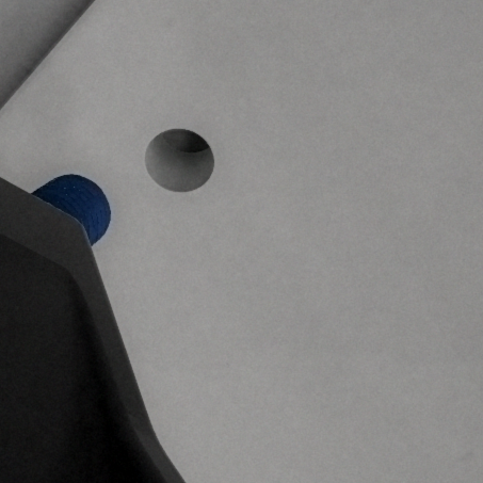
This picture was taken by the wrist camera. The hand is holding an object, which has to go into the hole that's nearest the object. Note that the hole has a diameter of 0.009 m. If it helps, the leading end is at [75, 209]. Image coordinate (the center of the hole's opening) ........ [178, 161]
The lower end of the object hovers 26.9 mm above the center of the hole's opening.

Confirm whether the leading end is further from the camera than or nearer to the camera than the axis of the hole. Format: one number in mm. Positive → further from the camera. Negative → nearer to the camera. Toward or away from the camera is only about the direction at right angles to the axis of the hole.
-1.8
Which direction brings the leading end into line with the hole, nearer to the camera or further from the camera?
Further
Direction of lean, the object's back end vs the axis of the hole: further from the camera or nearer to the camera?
Nearer
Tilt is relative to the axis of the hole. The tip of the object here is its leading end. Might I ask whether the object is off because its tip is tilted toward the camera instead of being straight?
No
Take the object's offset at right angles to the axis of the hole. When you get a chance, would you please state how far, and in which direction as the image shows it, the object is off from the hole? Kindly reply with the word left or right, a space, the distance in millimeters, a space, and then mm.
left 9.3 mm
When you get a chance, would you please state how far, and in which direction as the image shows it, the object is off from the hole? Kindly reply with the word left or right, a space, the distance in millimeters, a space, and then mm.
left 9.3 mm
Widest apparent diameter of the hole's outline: 68 px
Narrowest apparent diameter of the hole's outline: 62 px
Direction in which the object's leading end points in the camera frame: [0.44, -0.22, 0.87]
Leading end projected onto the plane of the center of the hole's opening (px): [118, 124]
